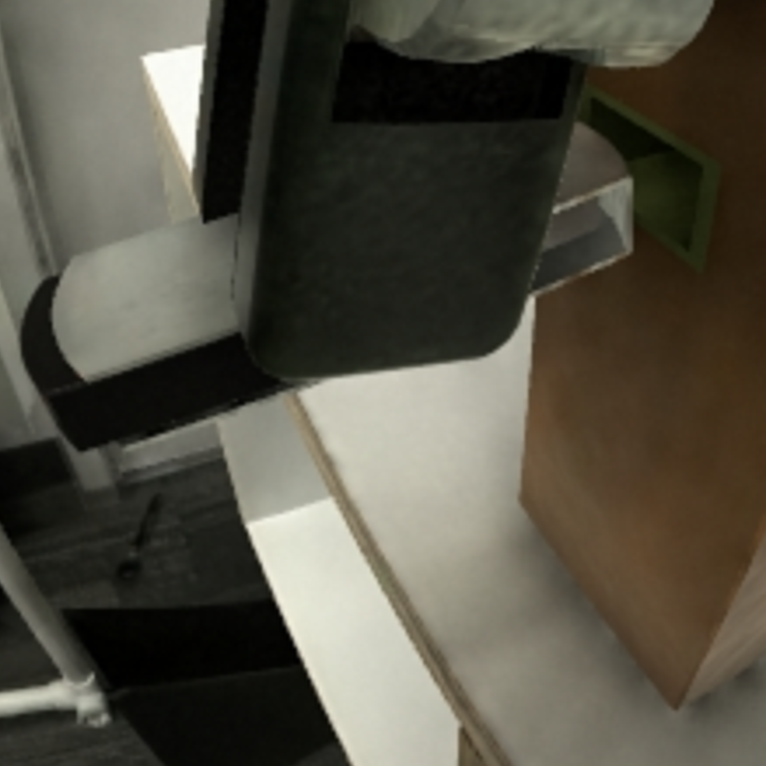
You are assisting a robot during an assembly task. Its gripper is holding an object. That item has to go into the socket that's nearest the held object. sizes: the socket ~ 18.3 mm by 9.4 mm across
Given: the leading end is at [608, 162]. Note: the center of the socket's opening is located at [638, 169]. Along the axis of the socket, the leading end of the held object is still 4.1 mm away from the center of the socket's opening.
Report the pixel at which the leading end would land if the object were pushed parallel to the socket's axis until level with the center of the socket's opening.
[640, 154]

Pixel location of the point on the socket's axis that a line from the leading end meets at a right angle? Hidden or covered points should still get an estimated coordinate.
[606, 178]

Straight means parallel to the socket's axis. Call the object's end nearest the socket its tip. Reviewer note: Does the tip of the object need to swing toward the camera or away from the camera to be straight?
The tip needs to swing 3.7° away from the camera.

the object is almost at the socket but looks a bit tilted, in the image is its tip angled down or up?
its tip is angled up.
